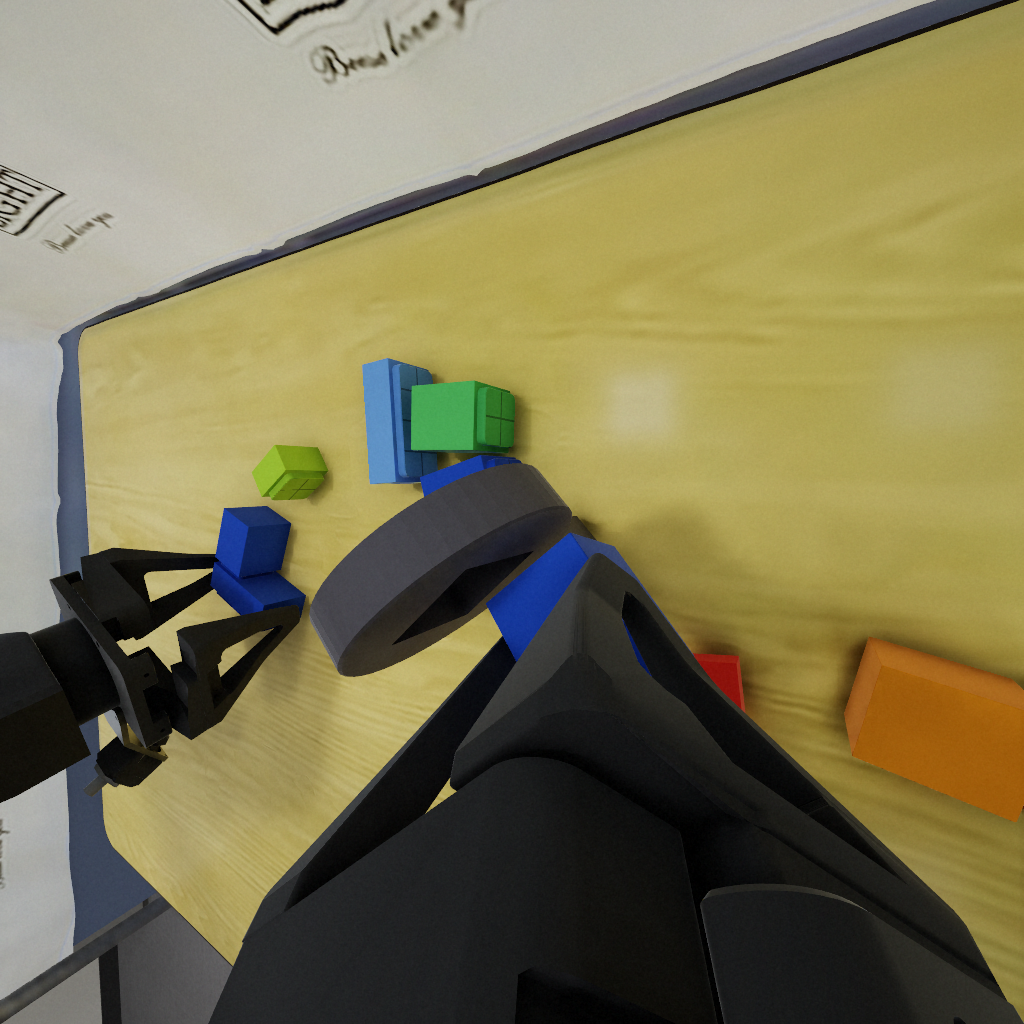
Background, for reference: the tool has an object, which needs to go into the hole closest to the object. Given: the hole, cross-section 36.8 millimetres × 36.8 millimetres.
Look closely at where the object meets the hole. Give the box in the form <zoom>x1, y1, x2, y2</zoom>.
<zoom>400, 330, 790, 720</zoom>
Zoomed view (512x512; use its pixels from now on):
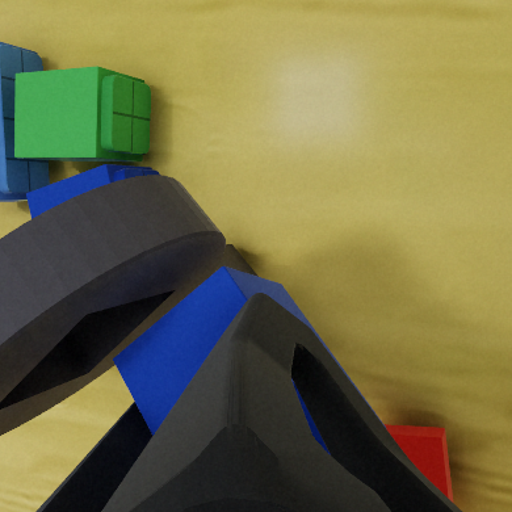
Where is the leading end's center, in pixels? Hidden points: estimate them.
(201, 319)
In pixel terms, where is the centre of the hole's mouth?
(87, 348)
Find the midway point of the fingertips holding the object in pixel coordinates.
(221, 364)
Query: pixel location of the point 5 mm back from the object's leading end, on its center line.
(213, 337)
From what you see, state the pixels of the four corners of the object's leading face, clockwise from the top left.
(111, 359), (222, 264), (281, 283), (184, 360)
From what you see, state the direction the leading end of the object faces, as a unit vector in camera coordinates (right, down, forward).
[-0.47, -0.75, 0.46]
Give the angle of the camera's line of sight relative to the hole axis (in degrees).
78
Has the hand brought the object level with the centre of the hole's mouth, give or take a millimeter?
no
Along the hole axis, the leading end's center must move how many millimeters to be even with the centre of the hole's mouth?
11.1 mm
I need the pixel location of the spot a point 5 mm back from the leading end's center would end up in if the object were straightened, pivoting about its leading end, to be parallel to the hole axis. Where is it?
(215, 337)
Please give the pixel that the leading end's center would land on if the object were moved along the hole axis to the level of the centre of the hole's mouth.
(171, 280)
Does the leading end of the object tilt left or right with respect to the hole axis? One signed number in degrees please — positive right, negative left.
6
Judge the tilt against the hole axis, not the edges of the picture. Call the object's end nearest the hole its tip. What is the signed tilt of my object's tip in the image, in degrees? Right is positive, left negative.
6°
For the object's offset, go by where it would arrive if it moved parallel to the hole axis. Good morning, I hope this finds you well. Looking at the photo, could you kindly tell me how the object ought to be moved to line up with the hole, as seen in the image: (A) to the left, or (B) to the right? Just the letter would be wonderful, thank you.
A
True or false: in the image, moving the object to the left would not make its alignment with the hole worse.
True
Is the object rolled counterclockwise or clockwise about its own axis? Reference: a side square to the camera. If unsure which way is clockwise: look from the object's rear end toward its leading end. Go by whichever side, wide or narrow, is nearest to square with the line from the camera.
counterclockwise
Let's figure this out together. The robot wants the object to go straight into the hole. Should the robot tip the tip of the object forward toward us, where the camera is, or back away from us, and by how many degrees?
Forward toward us, 10 degrees.
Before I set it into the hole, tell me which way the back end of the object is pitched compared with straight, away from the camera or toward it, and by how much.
Toward the camera by 10°
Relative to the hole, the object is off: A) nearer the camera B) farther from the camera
A
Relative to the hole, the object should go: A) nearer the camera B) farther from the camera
B
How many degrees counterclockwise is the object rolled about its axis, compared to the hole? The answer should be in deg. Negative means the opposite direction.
-7
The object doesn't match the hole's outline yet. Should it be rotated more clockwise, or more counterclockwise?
It should be rotated more counterclockwise.
